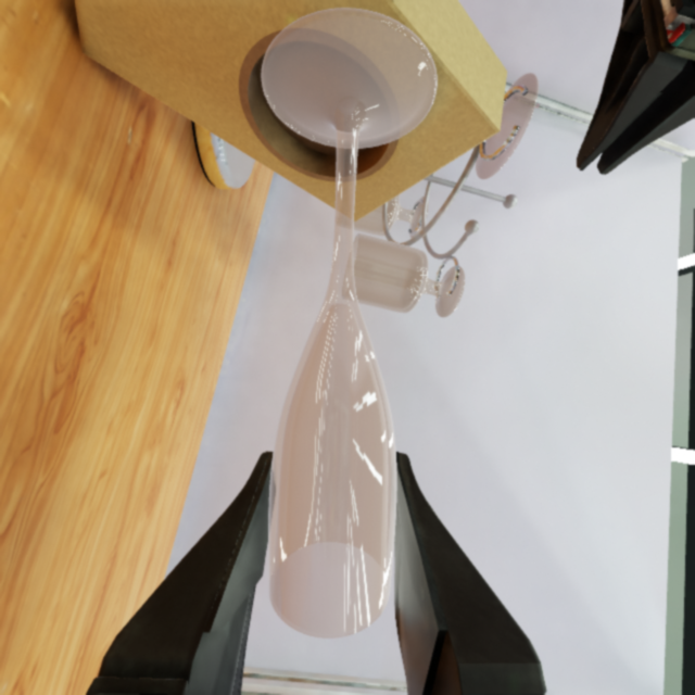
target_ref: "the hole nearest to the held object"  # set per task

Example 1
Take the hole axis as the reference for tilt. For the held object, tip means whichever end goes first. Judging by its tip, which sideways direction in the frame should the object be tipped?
Right
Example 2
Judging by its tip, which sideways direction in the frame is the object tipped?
Left
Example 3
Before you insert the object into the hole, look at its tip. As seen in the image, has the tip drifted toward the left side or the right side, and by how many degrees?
The left side, 12 degrees
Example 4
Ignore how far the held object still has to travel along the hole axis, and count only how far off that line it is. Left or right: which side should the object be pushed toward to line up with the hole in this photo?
left
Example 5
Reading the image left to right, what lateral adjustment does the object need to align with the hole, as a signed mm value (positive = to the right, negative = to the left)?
-9.1 mm
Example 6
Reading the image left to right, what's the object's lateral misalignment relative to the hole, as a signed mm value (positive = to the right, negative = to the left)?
+9.1 mm
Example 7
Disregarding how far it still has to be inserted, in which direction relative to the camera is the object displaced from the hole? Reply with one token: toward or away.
toward
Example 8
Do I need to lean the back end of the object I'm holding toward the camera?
Yes.
